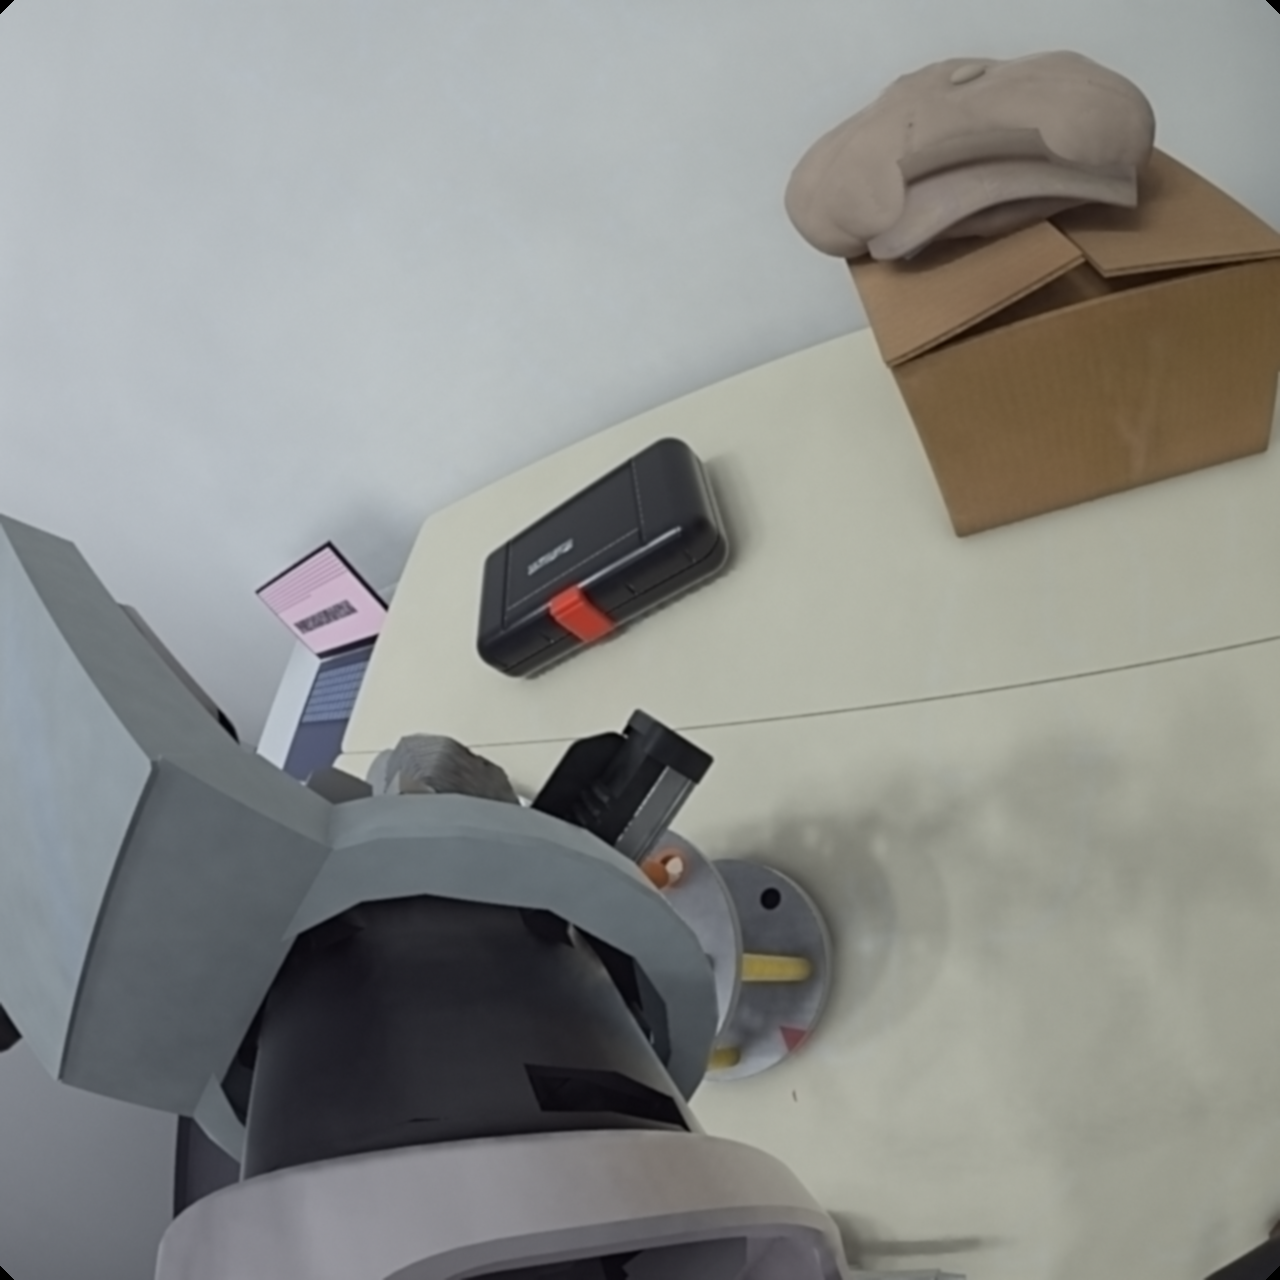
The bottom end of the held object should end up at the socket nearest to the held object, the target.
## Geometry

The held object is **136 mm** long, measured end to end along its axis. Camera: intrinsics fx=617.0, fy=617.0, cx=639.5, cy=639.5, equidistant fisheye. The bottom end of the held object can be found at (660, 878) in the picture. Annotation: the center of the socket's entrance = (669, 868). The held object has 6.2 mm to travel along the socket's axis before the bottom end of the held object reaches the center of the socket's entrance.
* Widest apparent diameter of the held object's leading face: 23 px
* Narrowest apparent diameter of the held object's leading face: 19 px
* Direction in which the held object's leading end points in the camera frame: [0.57, 0.46, 0.68]
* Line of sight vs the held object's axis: 35 degrees
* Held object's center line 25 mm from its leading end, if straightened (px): (624, 867)
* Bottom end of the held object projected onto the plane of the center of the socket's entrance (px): (669, 880)
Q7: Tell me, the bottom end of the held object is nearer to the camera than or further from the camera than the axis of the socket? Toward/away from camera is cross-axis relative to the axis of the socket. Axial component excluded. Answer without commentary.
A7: Nearer
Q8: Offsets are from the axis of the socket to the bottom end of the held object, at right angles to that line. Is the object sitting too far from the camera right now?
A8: No
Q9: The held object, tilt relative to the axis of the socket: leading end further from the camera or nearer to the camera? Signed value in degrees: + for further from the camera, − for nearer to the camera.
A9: 1
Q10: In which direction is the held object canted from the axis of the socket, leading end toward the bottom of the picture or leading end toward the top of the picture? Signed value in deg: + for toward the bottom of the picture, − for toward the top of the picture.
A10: 0
